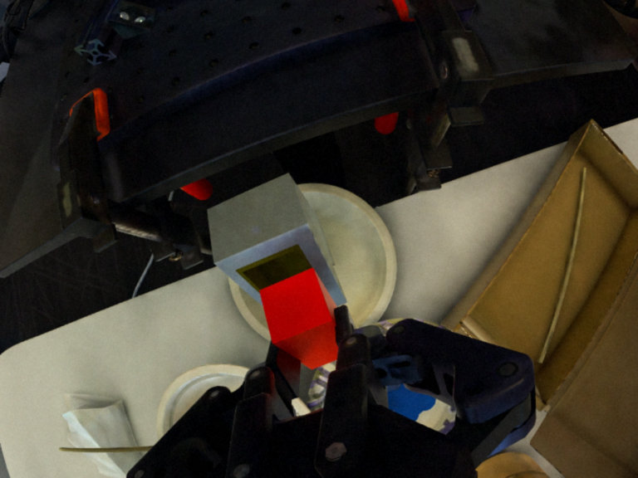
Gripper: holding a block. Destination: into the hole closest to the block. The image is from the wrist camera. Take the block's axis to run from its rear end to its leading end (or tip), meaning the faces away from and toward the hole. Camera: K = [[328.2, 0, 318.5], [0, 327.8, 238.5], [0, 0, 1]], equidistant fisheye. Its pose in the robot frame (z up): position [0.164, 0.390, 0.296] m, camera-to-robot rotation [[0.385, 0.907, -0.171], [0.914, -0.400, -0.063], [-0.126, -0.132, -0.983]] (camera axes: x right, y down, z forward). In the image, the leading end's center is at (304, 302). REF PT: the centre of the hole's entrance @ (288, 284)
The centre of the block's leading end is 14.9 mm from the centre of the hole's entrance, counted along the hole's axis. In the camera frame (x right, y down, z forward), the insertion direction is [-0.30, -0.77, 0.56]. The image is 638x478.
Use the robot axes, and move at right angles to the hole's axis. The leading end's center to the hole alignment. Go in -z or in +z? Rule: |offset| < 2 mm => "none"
none
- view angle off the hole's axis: 61.8°

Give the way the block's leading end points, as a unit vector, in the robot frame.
[-0.89, -0.01, -0.46]
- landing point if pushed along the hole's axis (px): (297, 279)

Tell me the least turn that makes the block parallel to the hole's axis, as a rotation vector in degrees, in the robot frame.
[0, 3, -1]
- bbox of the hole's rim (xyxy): [241, 249, 324, 310]
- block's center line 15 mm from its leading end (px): (312, 325)

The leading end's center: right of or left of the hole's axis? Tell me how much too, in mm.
6 mm right

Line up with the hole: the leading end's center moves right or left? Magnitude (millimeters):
6 mm left

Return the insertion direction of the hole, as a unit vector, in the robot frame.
[-0.91, 0.00, -0.41]

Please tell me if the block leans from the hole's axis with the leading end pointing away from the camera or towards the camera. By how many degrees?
3.3° away

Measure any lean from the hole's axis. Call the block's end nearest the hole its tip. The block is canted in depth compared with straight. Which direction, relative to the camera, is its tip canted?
Away from the camera

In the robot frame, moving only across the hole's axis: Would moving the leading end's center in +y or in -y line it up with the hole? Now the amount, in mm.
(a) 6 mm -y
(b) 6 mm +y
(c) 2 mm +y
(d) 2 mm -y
a

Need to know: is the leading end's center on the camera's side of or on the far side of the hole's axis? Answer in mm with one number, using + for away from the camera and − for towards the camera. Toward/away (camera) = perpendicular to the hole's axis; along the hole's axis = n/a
-2

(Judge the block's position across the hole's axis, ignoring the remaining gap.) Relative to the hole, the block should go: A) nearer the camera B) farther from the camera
B
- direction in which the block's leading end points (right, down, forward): [-0.30, -0.74, 0.61]
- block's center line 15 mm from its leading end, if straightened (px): (312, 326)
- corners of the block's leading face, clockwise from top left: (258, 290), (313, 266), (340, 311), (298, 328)
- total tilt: 3.3°
